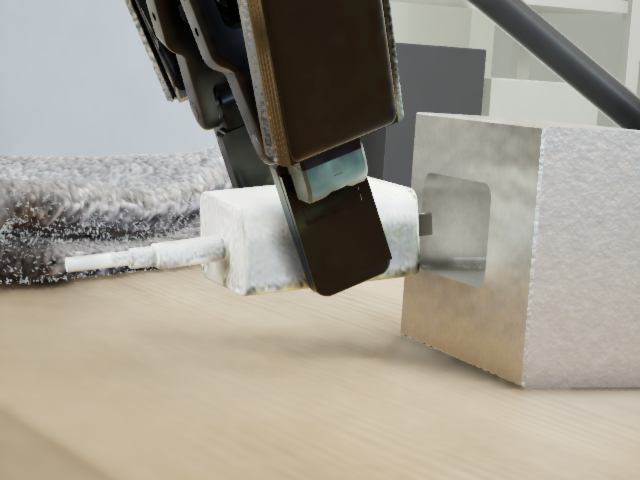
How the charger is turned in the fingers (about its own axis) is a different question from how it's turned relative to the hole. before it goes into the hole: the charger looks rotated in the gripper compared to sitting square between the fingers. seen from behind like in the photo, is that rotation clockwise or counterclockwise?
counterclockwise

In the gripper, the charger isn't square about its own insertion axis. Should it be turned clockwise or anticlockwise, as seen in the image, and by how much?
clockwise, 6°

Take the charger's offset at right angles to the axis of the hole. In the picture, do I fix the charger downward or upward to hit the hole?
Fix it downward in the picture.

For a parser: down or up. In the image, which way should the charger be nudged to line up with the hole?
down

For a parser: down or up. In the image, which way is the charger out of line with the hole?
up

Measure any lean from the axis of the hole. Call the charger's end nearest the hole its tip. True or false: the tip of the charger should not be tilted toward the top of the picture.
True

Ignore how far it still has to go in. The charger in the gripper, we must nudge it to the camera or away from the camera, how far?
To the camera, 9.5 mm.

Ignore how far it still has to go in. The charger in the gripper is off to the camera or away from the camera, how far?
Away from the camera, 9.5 mm.
